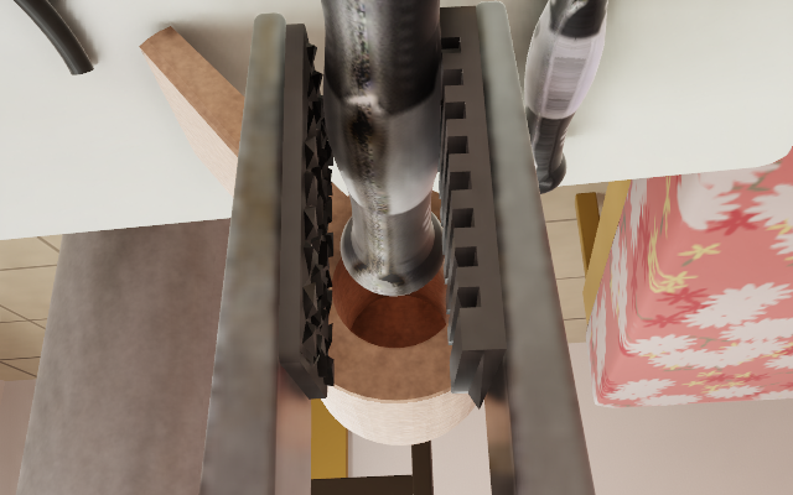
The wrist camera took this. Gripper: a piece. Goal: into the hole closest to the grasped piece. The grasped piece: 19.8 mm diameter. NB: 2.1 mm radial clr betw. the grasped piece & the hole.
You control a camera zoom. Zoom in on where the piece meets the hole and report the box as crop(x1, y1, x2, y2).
crop(200, 0, 640, 440)
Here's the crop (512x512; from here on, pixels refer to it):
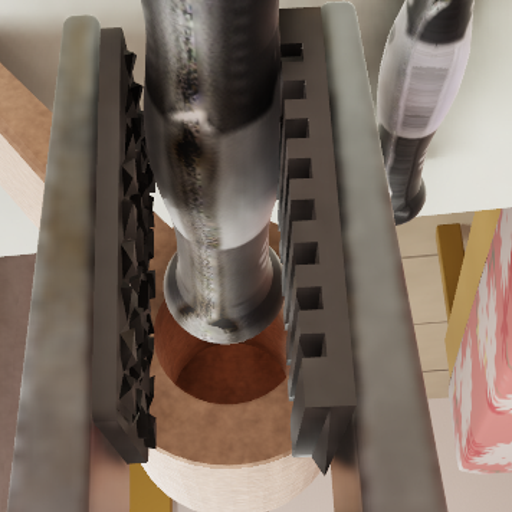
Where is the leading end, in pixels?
[225, 290]
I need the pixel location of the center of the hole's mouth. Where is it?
[227, 332]
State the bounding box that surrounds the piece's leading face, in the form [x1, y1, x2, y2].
[166, 237, 283, 346]
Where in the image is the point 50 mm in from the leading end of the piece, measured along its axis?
[215, 126]
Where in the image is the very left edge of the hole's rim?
[153, 337]
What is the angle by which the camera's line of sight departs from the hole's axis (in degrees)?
21.3°
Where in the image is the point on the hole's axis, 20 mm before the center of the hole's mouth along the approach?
[224, 280]
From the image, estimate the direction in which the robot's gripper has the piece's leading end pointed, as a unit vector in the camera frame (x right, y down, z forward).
[0.02, 0.36, 0.93]
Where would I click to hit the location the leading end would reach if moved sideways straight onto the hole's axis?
[227, 330]
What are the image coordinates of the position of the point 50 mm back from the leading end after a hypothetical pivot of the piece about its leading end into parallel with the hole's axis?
[213, 105]
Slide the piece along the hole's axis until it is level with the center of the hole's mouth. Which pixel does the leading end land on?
[225, 292]
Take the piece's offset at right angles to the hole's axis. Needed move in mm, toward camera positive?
7 mm
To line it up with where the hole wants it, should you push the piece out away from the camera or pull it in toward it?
Pull in
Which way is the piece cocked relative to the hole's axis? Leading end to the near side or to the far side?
Far side
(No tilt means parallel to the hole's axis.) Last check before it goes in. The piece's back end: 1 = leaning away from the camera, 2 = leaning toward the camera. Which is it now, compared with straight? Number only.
2
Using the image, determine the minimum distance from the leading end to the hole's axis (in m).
0.007 m
